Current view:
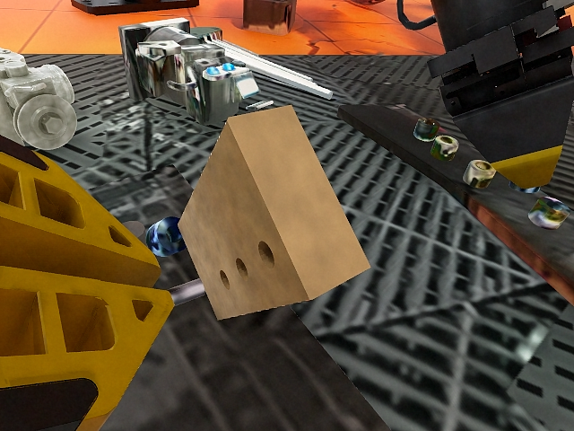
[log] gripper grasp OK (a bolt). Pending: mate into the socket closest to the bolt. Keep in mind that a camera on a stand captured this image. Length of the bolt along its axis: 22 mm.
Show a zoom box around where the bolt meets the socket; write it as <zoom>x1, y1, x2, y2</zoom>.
<zoom>140, 220, 260, 340</zoom>
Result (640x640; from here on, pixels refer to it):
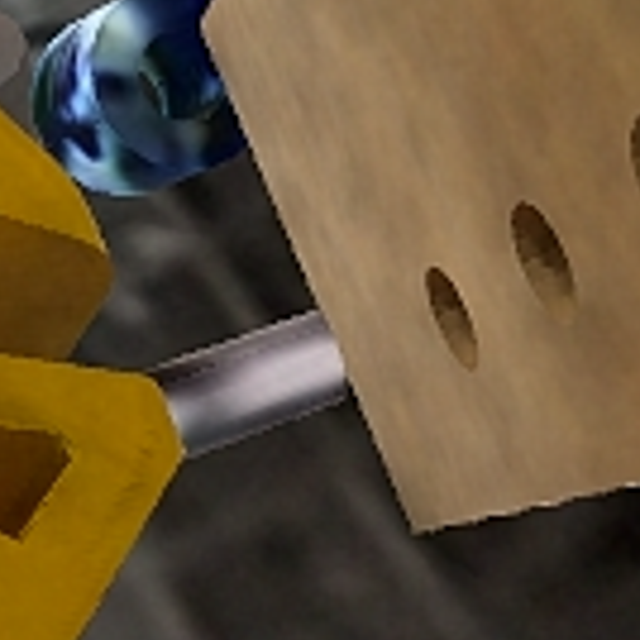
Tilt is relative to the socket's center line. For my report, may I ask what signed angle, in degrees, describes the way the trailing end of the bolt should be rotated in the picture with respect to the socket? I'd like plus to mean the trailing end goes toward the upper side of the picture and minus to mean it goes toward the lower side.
-4.2°
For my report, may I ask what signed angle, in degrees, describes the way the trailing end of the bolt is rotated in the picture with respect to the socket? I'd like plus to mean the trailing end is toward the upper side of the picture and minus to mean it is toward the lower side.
+4.2°
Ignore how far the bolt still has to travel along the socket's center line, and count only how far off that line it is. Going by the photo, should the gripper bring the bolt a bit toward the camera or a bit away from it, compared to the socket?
A bit away from the camera, 2.5 mm.
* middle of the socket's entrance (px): [543, 263]
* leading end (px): [329, 355]
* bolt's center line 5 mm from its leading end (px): [238, 387]
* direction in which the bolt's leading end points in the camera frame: [0.85, -0.25, 0.47]
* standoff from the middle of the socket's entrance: 14.0 mm
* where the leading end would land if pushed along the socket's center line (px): [556, 255]
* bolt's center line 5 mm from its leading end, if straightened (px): [240, 394]
